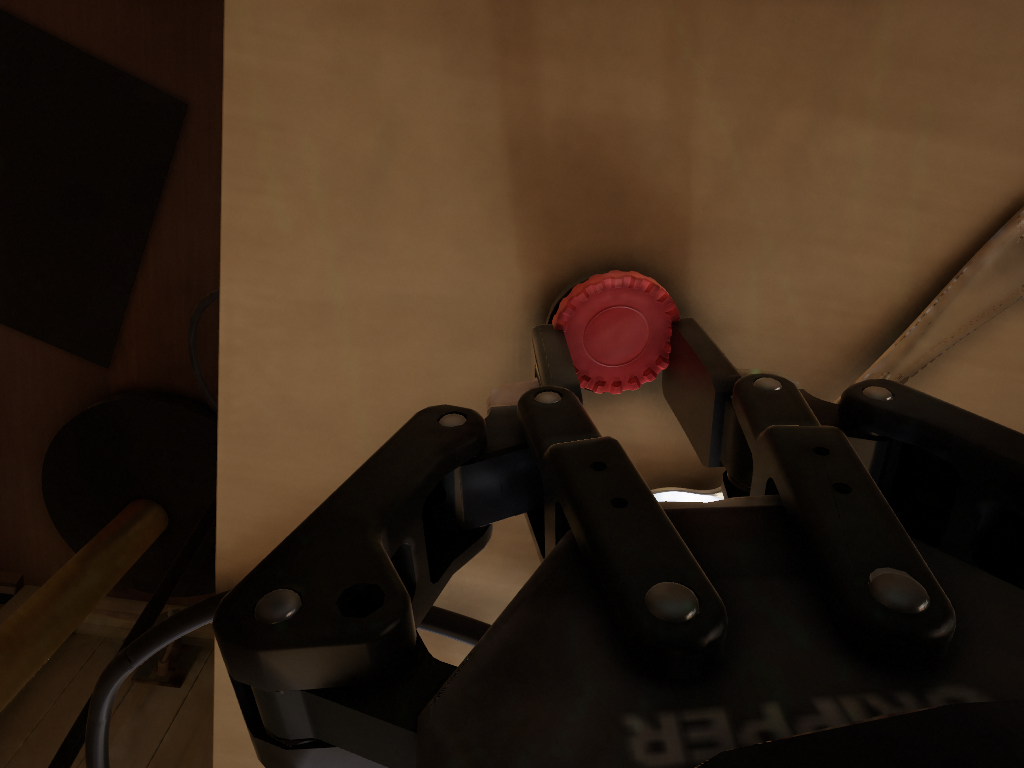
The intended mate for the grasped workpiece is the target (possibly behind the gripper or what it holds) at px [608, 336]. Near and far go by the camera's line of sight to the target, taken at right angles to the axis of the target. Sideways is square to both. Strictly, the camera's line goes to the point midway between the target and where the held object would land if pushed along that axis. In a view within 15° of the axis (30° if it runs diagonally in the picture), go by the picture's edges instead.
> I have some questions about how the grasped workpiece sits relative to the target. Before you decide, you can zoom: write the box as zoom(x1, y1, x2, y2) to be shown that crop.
zoom(480, 210, 720, 450)
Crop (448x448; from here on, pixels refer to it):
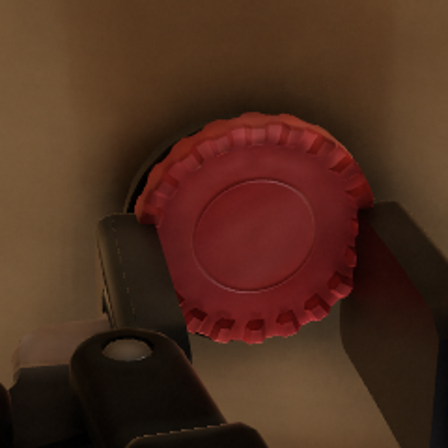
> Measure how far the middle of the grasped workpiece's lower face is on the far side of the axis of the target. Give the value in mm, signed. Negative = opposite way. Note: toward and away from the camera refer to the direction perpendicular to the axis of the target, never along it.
-2
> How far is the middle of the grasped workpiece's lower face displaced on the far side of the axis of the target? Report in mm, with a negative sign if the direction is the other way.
-2
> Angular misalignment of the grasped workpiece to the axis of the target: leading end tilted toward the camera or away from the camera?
toward
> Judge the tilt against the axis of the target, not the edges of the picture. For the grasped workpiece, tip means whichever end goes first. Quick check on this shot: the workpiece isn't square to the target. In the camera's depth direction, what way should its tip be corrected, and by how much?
Away from the camera, 9°
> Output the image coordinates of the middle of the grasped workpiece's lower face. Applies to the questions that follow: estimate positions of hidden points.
(248, 223)
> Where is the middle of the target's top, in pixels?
(239, 236)
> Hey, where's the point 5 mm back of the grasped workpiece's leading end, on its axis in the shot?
(256, 239)
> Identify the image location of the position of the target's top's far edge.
(284, 333)
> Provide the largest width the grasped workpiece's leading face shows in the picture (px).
240 px
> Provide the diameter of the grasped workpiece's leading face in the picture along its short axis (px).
208 px
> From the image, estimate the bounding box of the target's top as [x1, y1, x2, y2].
[123, 121, 355, 343]
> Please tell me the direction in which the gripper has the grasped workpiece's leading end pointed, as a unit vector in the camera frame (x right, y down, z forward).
[-0.08, -0.49, 0.87]
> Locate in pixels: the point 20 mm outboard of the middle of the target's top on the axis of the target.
(261, 285)
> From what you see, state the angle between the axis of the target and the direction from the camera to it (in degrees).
19 degrees
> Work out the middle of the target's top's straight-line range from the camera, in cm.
17.5 cm
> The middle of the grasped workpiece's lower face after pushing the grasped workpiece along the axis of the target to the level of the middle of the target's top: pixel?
(245, 216)
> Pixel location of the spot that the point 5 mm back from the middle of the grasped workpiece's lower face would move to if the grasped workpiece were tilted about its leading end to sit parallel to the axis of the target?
(254, 234)
